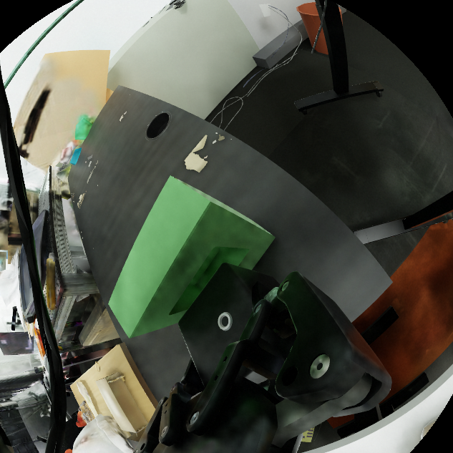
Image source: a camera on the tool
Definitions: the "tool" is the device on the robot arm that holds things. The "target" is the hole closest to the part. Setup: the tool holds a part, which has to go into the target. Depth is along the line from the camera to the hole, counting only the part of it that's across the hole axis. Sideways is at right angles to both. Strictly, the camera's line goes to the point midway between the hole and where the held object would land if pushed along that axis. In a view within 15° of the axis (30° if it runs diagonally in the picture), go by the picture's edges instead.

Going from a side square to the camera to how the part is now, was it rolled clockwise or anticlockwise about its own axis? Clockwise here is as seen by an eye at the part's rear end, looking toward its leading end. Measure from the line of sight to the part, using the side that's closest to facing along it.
Anticlockwise
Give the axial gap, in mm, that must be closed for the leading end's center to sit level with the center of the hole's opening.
20.8 mm
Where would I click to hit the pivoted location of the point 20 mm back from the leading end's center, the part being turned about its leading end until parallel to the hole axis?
[242, 313]
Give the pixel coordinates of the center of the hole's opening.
[212, 280]
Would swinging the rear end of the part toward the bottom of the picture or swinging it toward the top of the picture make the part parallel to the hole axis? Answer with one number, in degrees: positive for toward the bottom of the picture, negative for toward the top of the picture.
-10
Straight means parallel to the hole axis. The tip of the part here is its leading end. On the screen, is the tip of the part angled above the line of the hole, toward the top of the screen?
Yes
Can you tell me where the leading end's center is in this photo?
[227, 298]
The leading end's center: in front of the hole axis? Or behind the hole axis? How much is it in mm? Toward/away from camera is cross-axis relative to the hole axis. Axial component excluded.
Can't tell exactly from this view: probably between 2.0 mm behind and 14.0 mm behind. A closer look or another angle would help.
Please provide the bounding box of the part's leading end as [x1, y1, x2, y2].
[177, 257, 271, 325]
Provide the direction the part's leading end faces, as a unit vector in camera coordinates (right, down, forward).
[-0.38, -0.56, 0.74]
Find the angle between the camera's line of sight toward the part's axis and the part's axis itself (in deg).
57°
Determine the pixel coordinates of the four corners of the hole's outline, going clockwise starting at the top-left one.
[216, 243], [250, 249], [210, 302], [167, 315]
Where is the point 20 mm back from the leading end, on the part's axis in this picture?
[237, 314]
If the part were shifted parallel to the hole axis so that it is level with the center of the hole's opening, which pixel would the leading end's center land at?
[212, 284]
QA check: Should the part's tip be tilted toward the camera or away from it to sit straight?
The tip should be tilted 21° toward the camera.
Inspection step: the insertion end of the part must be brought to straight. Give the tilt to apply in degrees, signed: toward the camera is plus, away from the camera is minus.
21°
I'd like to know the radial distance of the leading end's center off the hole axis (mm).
7.5 mm
